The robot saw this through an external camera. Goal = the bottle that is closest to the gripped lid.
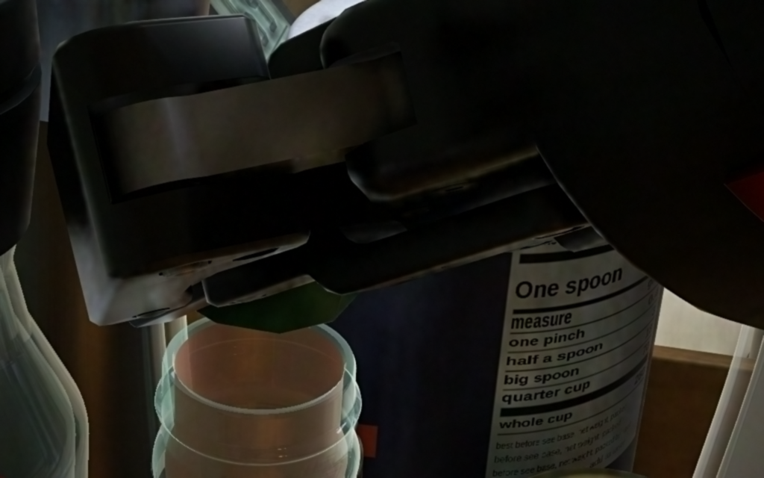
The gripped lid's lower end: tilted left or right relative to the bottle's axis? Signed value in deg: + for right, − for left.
-11
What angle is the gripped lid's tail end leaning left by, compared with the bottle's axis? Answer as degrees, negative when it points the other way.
-11
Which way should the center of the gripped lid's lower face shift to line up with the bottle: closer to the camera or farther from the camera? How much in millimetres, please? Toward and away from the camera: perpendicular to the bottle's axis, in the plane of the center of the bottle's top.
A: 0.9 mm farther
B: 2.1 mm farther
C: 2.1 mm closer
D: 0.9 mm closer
C
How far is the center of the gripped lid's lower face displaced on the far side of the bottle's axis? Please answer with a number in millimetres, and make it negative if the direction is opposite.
2.1
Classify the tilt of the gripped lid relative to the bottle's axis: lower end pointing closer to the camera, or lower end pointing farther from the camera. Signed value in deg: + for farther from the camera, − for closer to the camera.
11
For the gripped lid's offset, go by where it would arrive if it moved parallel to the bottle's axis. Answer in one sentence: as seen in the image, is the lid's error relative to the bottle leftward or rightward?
Its error is leftward.
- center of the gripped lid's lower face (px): (250, 250)
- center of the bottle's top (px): (259, 358)
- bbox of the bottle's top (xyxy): [162, 307, 356, 415]
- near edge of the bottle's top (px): (258, 415)
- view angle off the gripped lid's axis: 50°
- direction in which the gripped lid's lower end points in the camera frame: [-0.26, 0.74, 0.62]
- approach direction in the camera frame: [-0.06, 0.87, 0.49]
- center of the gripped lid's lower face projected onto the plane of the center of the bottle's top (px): (247, 351)
